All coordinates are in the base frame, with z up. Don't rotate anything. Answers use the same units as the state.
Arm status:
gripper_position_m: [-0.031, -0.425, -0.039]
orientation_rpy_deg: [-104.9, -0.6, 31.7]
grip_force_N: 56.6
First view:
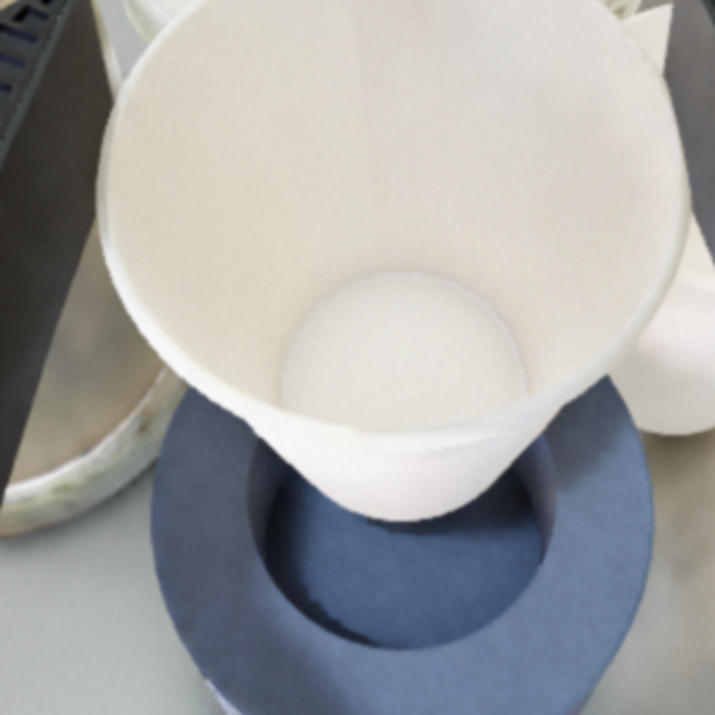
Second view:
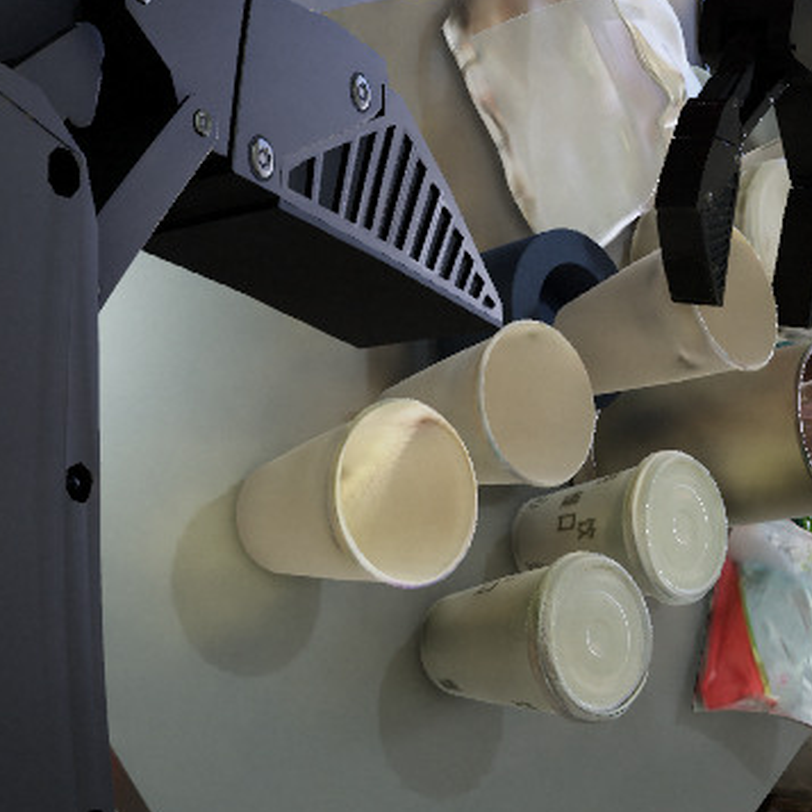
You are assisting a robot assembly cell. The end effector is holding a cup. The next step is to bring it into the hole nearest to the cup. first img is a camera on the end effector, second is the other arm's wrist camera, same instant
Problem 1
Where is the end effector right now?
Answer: [-0.031, -0.425, -0.039]
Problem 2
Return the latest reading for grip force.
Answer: 56.6 N
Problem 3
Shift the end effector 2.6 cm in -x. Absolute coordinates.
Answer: [-0.057, -0.425, -0.039]
